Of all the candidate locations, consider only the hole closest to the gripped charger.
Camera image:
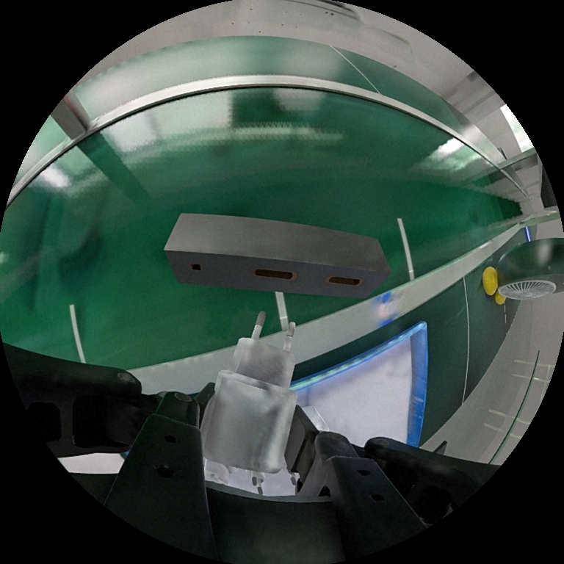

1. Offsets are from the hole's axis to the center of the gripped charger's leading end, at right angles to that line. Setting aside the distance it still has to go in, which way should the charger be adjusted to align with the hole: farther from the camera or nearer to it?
Farther

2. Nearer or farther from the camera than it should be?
nearer

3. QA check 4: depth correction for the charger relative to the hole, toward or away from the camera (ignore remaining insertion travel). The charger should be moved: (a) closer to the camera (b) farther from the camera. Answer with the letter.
b

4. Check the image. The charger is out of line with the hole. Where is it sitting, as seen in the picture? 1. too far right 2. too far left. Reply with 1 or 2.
1

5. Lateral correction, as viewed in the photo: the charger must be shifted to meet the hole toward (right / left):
Left

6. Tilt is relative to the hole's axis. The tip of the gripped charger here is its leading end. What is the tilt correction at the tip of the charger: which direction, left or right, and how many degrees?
Left, 15°

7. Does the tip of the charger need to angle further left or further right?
Further left

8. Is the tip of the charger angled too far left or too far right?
Too far right

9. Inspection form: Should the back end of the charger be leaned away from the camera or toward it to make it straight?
The back end should be leaned 2° away from the camera.

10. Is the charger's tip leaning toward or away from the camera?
It's leaning away from the camera.

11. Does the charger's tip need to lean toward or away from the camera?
It needs to lean toward the camera.
